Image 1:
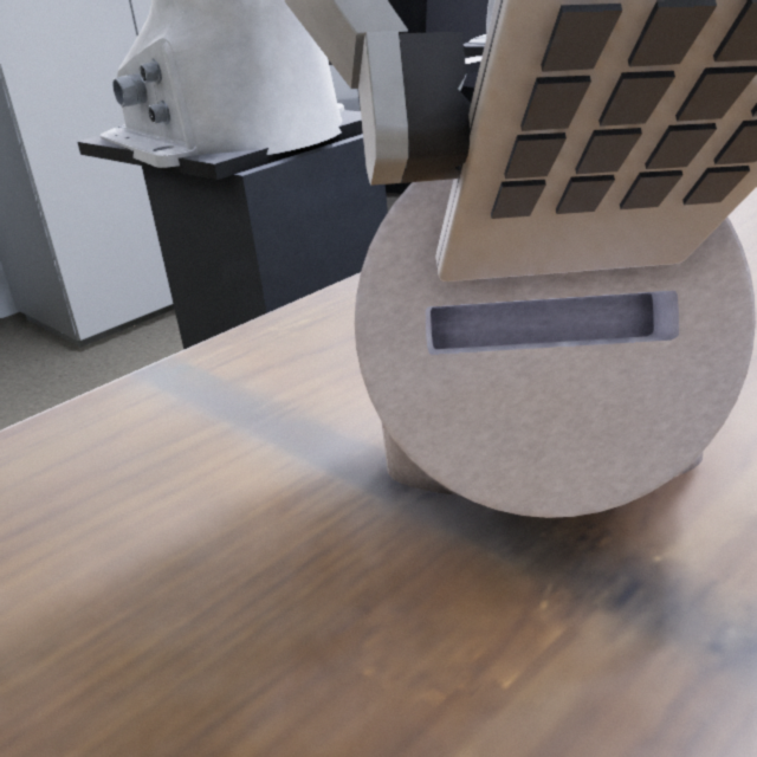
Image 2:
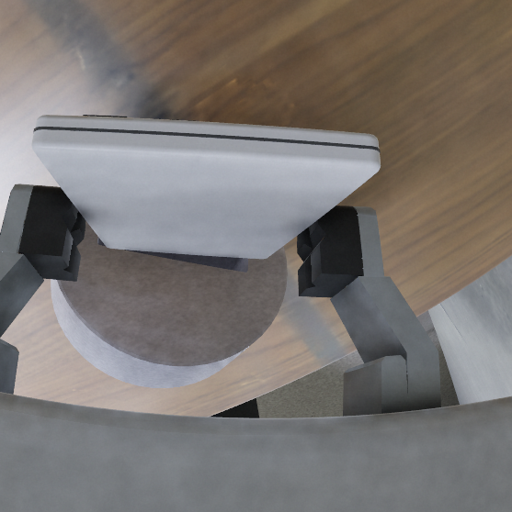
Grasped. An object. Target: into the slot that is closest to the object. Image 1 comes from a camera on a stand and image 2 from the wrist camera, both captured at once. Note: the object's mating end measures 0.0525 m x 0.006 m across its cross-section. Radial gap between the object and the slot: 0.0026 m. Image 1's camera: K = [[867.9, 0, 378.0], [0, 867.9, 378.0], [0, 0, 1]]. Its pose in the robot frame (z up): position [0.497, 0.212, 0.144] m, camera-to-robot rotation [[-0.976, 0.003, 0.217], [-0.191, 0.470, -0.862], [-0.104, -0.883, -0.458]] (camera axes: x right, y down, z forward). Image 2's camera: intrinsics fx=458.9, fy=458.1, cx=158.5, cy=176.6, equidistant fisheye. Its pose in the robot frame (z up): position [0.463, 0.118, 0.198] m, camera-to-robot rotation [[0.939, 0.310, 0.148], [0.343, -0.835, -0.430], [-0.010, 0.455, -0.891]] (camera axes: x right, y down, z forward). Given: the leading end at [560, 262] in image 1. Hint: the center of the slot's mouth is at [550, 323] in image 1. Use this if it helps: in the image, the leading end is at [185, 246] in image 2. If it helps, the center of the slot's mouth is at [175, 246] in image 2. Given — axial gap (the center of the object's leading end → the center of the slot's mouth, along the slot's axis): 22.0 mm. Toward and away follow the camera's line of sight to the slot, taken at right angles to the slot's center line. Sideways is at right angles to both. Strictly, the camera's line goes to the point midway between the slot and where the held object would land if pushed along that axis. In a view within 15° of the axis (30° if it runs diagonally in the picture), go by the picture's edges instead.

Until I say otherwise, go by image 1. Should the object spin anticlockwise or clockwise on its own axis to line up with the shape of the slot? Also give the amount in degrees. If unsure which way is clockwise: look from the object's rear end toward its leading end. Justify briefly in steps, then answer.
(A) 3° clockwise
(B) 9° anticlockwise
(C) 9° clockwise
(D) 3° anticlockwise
Across its leading end, its midline runs from [439, 272] to [679, 251]
Matched to the slot, that would run from [438, 266] to [681, 257]
So it's rolled about 3° anticlockwise
Answer: A
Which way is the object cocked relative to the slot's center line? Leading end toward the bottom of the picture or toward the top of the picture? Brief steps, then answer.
Leading end at [560, 262]
50 mm back along its center line: [640, 126]
If it were straight, that would be at [595, 243]
The difference has a component of 120.6 px toward the top of the picture
At about 6.81 px/mm, that's 120.6 / 6.81 = 17.7 mm
Its rear end leans asin(17.7 / 50) = 21° that way, so its leading end points toward the bottom of the picture
Answer: Down
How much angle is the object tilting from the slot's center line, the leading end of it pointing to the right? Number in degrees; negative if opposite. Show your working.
Leading end at [560, 262]
50 mm back along its center line: [640, 126]
If it were straight, that would be at [595, 243]
The difference has a component of 46.6 px to the right
At about 6.87 px/mm, that's 46.6 / 6.87 = 6.8 mm
Its rear end leans asin(6.8 / 50) = 8° that way, so its leading end points to the left
Answer: -8
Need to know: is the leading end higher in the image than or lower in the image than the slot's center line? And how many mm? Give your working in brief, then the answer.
Leading end at [560, 262], slot at [550, 323]
Gap along the axis ≈ 22.0 mm
Pushed straight in, it lands at [550, 267]
Its miss has a component of 56.1 px toward the top of the picture
Scale that way ≈ 4.35 px/mm
Offset = 56.1 / 4.35 = 12.9 mm
Answer: 12.9 mm higher
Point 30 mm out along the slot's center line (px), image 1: [564, 325]
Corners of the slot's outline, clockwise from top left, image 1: [424, 307], [677, 290], [679, 339], [427, 355]
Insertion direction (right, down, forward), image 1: [0.10, -0.08, 0.99]
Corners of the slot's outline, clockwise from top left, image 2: [101, 218], [248, 247], [248, 272], [96, 244]
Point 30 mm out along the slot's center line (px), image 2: [197, 200]
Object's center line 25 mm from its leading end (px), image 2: [191, 227]
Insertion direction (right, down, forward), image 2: [-0.20, 0.62, 0.76]
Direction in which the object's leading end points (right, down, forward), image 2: [0.00, 0.34, 0.94]
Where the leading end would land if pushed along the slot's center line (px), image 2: [170, 276]
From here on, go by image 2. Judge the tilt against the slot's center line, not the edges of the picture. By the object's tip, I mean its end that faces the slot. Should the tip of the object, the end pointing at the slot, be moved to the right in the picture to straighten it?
No
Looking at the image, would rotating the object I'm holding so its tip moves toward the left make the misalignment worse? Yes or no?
No
